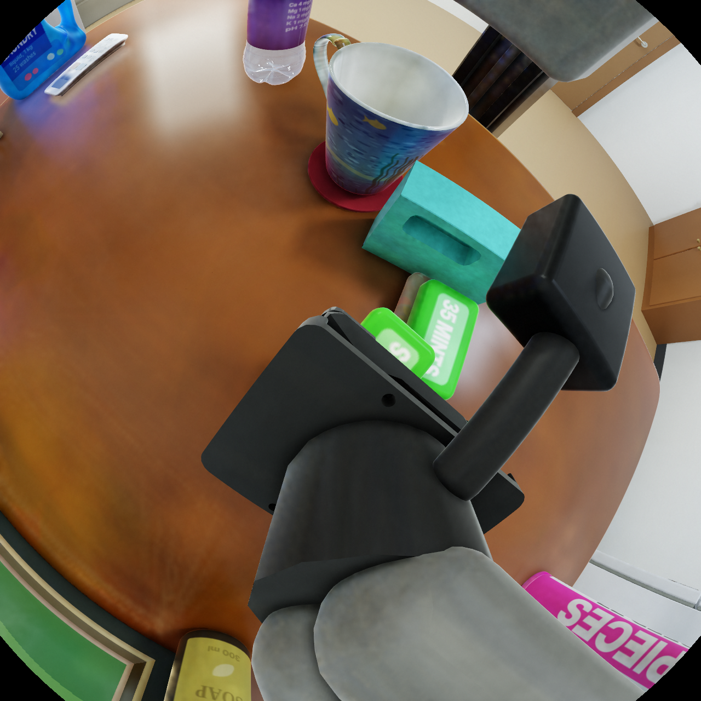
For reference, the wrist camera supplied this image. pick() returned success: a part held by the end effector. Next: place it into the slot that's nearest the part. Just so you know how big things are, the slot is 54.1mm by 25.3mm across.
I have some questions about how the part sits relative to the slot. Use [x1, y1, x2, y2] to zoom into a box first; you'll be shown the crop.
[350, 140, 590, 380]
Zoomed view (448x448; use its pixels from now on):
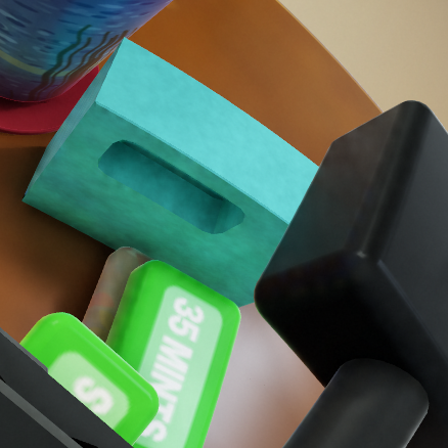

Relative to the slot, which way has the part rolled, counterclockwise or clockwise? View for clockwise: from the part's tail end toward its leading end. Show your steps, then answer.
Across its leading end, its midline runs from (62, 309) to (156, 392)
Matched to the slot, that would run from (63, 309) to (155, 392)
So it's rolled about 2° counterclockwise
=> counterclockwise

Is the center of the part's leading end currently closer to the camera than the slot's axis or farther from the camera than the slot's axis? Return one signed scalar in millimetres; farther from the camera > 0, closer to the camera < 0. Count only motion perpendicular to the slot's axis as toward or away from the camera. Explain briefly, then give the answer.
Leading end at (110, 351), slot at (171, 189)
Gap along the axis ≈ 60.7 mm
Pushed straight in, it lands at (164, 204)
Its miss has a component of 16.3 px farther from the camera
Scale that way ≈ 1.48 px/mm
Offset = 16.3 / 1.48 = 11.0 mm
=> 11.0

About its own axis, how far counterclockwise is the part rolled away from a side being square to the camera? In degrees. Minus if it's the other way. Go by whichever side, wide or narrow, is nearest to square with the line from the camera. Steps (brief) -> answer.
Across its leading end, its midline runs from (62, 309) to (156, 392)
Square to the camera, that would run from (60, 311) to (160, 393)
So it's rolled about 13° clockwise
=> -13

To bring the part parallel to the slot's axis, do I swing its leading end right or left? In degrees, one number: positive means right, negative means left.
-18

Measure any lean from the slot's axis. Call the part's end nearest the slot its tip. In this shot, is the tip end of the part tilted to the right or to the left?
It's tilted to the right.

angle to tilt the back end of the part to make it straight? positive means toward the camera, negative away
+7°

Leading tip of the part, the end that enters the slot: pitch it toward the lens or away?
Away

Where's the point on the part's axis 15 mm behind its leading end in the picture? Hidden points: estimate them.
(82, 386)

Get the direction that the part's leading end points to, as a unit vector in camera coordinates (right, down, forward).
[0.64, -0.77, -0.01]

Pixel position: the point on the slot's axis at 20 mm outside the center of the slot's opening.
(156, 235)

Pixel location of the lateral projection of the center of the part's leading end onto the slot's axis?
(117, 343)

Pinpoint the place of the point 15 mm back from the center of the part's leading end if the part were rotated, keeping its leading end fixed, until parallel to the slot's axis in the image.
(95, 393)
